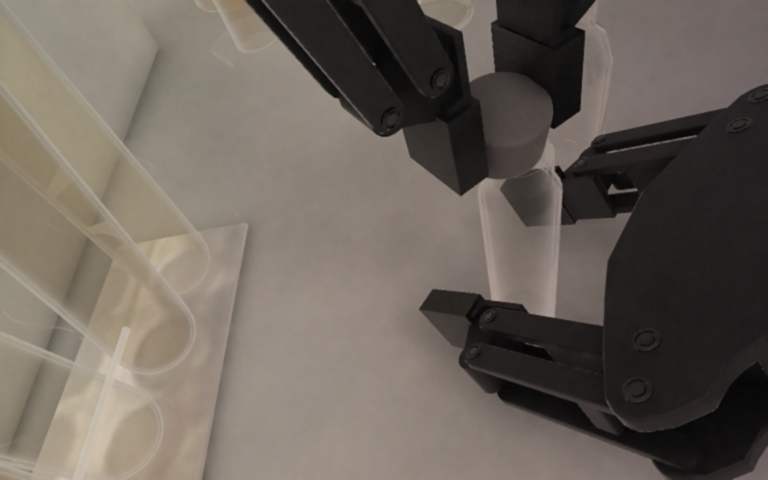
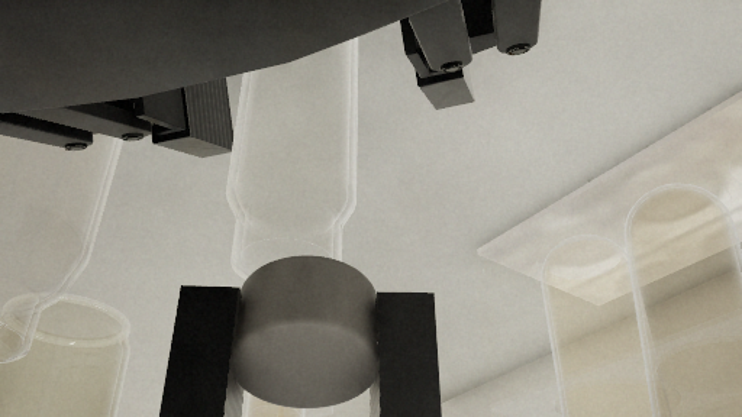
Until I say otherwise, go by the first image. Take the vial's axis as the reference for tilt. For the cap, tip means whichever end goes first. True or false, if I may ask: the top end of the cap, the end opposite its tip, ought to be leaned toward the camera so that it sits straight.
False
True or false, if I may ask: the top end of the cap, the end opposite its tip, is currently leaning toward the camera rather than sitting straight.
True
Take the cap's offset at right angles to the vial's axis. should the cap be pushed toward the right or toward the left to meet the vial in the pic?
toward the right
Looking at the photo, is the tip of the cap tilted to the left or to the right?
To the left.
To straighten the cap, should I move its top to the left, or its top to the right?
Top to the left
